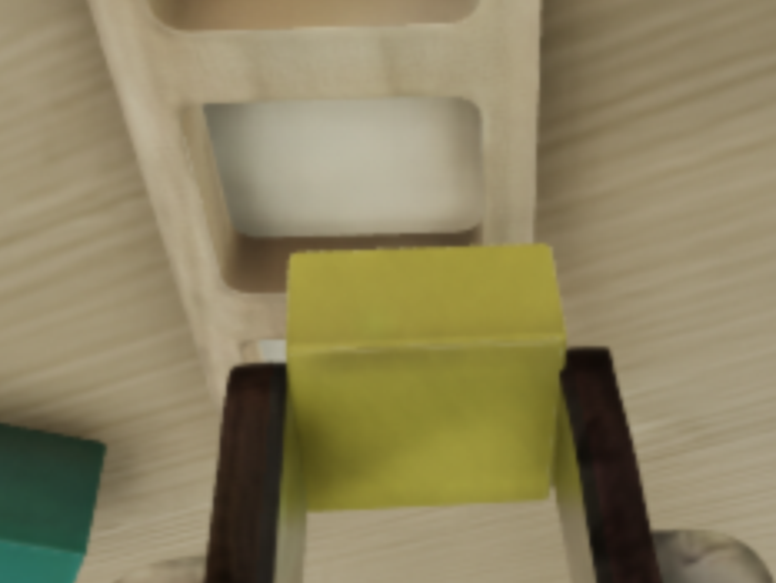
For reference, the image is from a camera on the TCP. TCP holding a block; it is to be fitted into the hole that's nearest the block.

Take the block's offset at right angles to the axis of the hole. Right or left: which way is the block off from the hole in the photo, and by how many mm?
Right, 10.9 mm
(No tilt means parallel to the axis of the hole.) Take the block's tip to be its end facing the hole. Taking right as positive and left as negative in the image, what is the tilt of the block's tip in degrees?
-3°
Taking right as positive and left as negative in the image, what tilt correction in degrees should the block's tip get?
3°
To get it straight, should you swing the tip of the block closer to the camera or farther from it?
closer
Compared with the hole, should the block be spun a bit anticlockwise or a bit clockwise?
anticlockwise
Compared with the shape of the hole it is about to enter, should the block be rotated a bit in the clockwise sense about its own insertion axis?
No
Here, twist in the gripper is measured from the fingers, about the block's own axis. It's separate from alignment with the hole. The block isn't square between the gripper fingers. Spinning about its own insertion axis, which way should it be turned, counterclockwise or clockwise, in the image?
counterclockwise
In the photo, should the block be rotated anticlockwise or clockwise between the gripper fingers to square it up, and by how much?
It should be rotated 3° anticlockwise between the fingers.
